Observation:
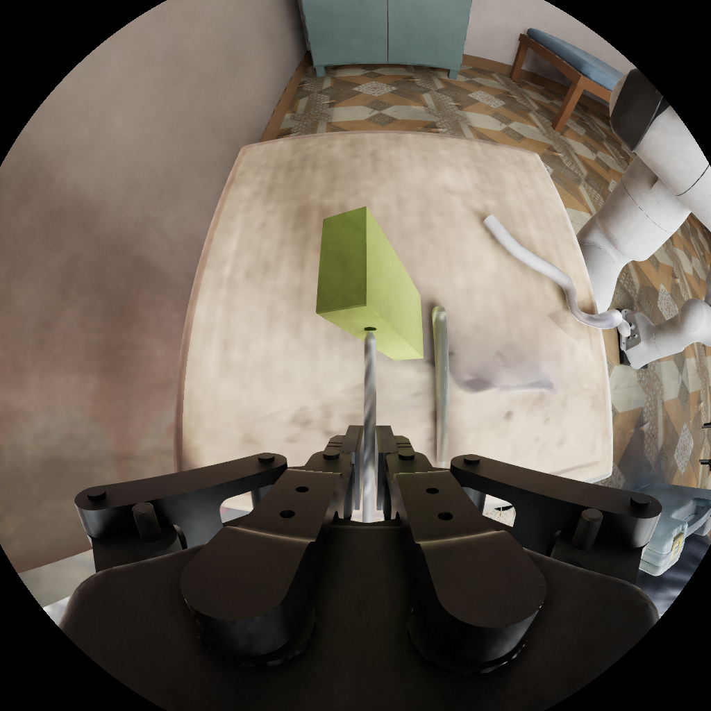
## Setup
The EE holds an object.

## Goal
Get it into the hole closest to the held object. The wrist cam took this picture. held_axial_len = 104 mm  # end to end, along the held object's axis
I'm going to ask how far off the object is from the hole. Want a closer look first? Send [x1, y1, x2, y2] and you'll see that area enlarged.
[330, 290, 430, 390]
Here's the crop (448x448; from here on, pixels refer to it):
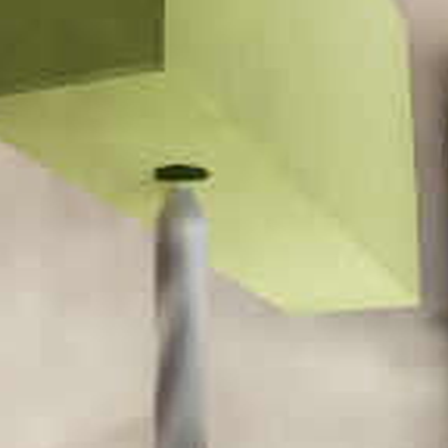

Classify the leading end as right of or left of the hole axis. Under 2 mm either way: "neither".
neither

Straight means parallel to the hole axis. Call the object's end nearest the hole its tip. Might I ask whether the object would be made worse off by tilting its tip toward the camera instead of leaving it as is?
Yes

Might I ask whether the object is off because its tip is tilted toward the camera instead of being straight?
Yes

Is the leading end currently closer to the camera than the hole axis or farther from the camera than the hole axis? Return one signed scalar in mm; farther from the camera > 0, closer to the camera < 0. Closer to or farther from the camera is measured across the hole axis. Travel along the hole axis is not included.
0.2

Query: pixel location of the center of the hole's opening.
(179, 174)

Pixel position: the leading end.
(180, 188)

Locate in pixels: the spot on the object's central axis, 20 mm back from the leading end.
(180, 398)

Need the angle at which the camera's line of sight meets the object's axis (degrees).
86°

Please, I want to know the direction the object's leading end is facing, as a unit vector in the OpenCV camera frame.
[0.00, -1.00, -0.02]

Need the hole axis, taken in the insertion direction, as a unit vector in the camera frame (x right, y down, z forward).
[0.02, -0.98, 0.21]

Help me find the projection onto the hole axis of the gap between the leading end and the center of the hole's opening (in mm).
1.3 mm

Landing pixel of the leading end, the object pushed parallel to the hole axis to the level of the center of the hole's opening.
(180, 175)
